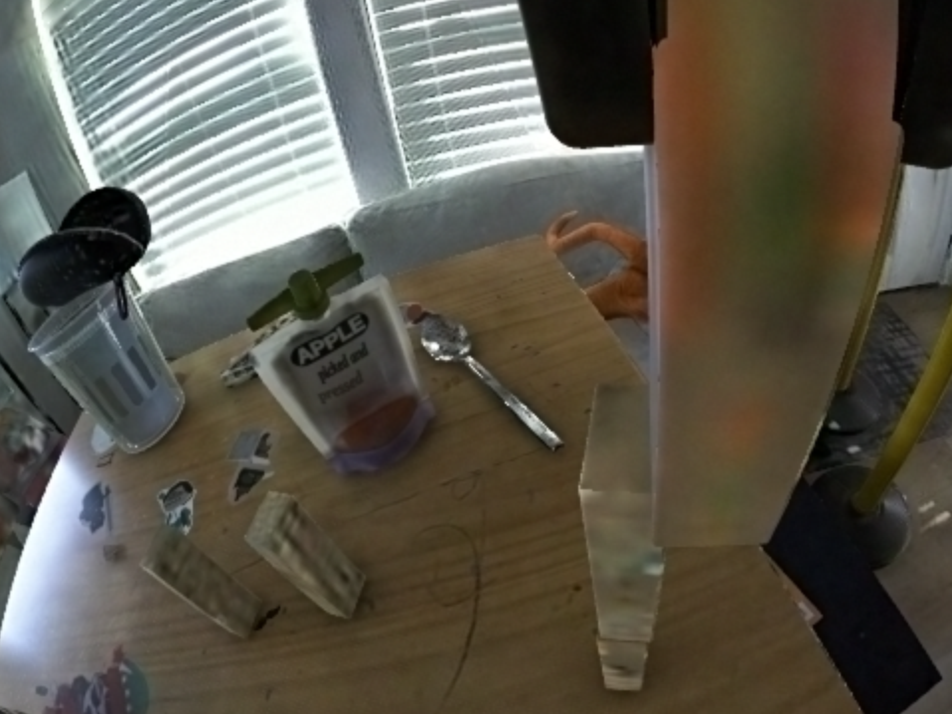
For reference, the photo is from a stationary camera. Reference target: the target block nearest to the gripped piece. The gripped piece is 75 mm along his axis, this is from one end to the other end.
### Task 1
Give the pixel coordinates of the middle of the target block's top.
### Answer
(630, 432)
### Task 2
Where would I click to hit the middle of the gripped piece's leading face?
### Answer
(704, 466)
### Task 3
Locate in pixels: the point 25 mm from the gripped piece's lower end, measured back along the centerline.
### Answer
(727, 322)
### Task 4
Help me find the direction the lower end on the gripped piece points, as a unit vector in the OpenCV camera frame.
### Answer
[0.12, 0.70, 0.71]
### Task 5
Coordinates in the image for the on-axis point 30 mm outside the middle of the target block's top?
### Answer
(624, 279)
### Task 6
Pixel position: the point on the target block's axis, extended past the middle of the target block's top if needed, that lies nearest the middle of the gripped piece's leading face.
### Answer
(629, 395)
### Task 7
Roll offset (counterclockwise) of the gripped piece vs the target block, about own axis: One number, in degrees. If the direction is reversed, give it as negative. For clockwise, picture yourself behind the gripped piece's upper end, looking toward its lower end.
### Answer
3
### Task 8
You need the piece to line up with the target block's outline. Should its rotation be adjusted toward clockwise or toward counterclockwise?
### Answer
It should be adjusted toward clockwise.
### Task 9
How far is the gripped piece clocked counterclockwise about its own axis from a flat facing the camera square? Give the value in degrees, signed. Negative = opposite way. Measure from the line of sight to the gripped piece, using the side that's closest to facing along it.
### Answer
14
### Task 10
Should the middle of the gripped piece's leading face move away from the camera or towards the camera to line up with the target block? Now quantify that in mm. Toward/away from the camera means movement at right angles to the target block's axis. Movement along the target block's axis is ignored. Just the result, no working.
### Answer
Away, 13 mm
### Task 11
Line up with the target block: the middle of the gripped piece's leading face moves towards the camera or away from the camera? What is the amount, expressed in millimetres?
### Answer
Away, 13 mm
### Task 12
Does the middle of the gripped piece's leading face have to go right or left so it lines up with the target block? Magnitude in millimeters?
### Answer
Left, 12 mm
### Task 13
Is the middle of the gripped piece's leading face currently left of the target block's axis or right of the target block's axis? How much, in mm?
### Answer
Right, 12 mm
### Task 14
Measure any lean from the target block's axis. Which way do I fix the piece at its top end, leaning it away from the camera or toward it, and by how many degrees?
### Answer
Away from the camera, 2°
